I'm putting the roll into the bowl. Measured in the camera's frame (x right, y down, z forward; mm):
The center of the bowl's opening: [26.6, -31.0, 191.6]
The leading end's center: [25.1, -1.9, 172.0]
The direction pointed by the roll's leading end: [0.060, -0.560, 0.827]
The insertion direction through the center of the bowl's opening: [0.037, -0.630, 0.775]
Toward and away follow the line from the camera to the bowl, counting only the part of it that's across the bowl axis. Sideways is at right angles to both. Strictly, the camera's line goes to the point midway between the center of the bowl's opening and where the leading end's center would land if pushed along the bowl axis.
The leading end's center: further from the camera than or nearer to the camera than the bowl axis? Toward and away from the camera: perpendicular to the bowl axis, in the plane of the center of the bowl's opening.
Further

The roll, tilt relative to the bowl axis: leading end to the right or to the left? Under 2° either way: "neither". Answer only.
neither

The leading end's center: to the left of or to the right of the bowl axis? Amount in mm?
2.2 mm left

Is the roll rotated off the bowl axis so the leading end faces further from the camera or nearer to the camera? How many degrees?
5° further
